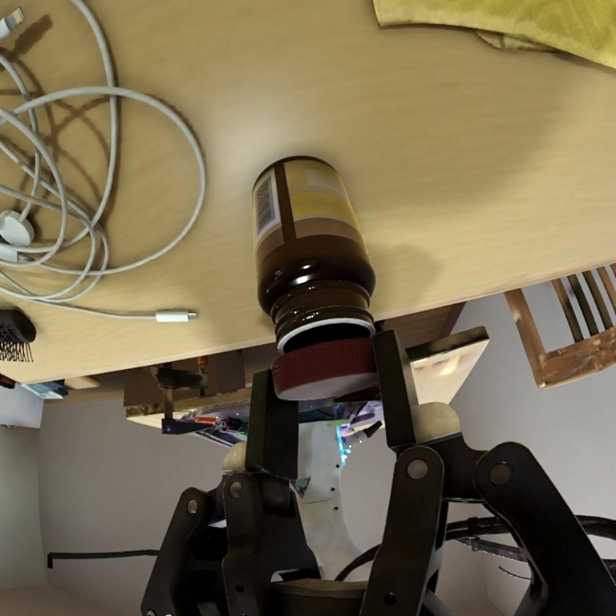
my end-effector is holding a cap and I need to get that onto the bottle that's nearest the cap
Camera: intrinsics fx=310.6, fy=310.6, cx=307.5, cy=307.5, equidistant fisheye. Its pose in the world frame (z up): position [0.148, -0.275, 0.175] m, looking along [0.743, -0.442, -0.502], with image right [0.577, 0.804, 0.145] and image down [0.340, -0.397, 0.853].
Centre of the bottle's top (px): [327, 344]
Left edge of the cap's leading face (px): [272, 369]
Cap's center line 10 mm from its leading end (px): [334, 386]
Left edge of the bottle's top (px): [278, 353]
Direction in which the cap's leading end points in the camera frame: [-0.16, -0.90, 0.42]
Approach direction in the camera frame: [-0.14, -0.85, 0.50]
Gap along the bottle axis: 5 mm
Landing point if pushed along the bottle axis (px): [326, 346]
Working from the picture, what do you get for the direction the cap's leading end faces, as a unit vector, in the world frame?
[-0.09, 0.04, -1.00]
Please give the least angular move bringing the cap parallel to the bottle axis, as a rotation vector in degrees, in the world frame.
[-3, -5, 0]
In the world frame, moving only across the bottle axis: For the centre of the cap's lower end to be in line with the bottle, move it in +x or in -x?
-x
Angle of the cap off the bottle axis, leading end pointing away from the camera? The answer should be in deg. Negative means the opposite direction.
-6
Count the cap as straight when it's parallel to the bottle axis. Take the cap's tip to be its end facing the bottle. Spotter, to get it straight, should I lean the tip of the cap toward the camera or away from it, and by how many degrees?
Away from the camera, 6°
